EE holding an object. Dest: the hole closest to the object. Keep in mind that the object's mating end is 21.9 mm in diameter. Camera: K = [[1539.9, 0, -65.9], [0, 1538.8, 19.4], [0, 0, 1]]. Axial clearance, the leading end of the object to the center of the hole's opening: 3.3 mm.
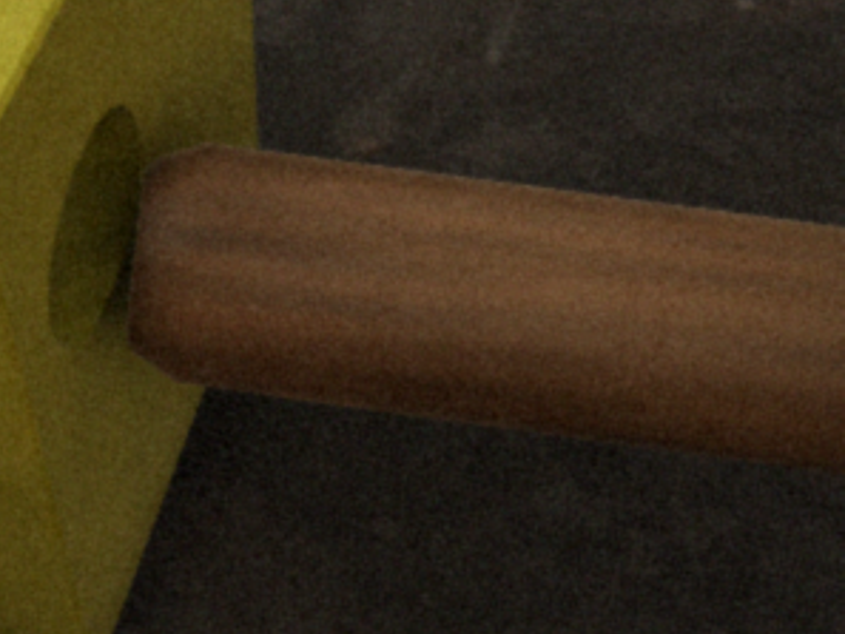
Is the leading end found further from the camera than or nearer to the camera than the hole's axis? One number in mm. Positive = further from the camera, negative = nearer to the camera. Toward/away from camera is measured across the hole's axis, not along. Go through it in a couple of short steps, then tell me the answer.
Leading end at [134, 253], hole at [96, 226]
Gap along the axis ≈ 3.3 mm
Pushed straight in, it lands at [101, 245]
Its miss has a component of 9.2 px further from the camera
Scale that way ≈ 3.11 px/mm
Offset = 9.2 / 3.11 = 3.0 mm
So: 3.0

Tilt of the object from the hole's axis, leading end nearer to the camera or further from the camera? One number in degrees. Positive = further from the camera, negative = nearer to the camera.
-15

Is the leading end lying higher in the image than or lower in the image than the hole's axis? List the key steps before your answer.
Leading end at [134, 253], hole at [96, 226]
Gap along the axis ≈ 3.3 mm
Pushed straight in, it lands at [101, 245]
Its miss has a component of 16.6 px toward the bottom of the picture
Scale that way ≈ 10.87 px/mm
Offset = 16.6 / 10.87 = 1.5 mm
So: Lower

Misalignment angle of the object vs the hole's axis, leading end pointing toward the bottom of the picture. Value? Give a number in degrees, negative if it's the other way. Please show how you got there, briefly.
Leading end at [134, 253]
50 mm back along its center line: [704, 332]
If it were straight, that would be at [732, 410]
The difference has a component of 71.4 px toward the top of the picture
At about 12.04 px/mm, that's 71.4 / 12.04 = 5.9 mm
Its rear end leans asin(5.9 / 50) = 7° that way, so its leading end points toward the bottom of the picture
So: 7

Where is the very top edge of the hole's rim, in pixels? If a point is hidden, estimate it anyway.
[126, 106]

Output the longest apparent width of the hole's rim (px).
249

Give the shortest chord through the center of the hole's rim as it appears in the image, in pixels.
72

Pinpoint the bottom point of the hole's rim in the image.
[66, 348]

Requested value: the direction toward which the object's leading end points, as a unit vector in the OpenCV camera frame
[-0.98, -0.12, 0.14]

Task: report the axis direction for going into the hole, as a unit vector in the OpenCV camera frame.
[-0.89, -0.19, 0.41]

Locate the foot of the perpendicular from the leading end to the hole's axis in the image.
[130, 235]
